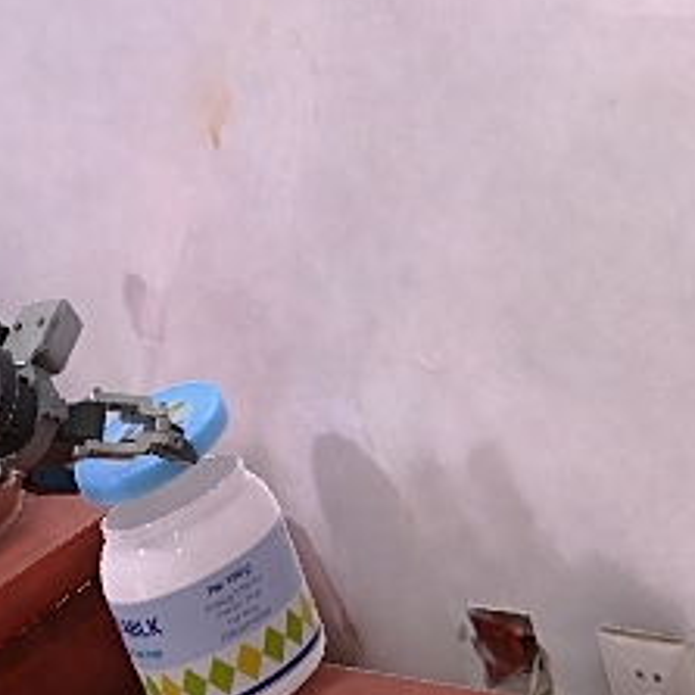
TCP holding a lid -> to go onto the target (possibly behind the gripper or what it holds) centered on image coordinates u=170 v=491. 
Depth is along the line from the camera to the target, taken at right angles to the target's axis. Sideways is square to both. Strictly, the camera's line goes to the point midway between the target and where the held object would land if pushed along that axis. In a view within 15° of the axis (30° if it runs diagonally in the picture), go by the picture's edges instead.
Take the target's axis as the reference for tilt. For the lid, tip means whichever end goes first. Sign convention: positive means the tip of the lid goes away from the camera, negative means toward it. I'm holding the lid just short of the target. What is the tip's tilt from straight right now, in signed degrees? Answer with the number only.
10.0

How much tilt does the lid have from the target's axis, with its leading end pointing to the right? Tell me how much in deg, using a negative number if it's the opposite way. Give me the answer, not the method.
4.8

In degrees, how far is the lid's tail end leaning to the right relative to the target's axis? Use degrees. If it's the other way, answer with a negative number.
-4.8
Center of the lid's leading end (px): (155, 450)
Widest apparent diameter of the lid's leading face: 171 px
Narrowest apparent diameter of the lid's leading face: 65 px
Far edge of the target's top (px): (164, 473)
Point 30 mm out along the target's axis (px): (157, 452)
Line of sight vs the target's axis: 75.1°
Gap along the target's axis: 31.8 mm
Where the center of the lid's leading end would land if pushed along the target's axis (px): (170, 492)
